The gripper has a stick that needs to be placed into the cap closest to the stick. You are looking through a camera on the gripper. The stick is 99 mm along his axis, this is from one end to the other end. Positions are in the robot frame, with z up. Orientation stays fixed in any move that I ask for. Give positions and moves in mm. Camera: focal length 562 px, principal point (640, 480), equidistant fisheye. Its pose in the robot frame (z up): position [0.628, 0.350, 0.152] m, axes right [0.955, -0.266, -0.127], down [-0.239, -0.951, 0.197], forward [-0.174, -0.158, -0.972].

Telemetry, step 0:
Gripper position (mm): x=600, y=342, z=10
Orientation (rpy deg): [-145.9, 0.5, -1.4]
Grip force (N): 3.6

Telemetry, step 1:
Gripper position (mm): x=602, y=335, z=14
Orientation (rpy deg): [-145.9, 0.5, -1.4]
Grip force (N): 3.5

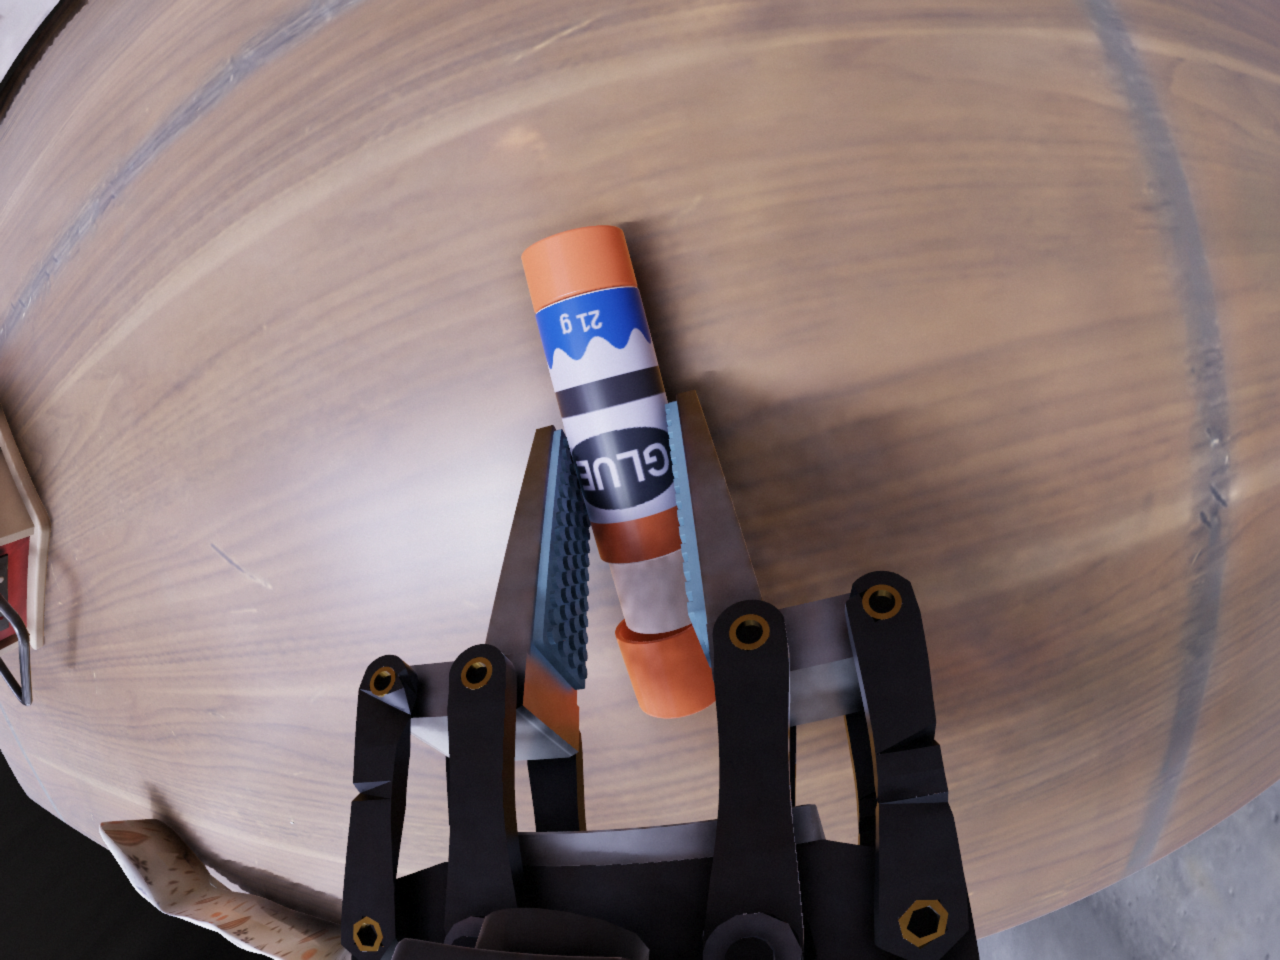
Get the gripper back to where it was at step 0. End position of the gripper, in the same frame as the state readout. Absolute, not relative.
x=600, y=342, z=10
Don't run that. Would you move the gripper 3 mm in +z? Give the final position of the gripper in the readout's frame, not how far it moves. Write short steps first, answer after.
Now at x=602, y=335, z=14
Move by x=0, y=0, z=3
x: 602 + 0 = 602
y: 335 + 0 = 335
z: 14 + 3 = 17
=> x=602, y=335, z=17
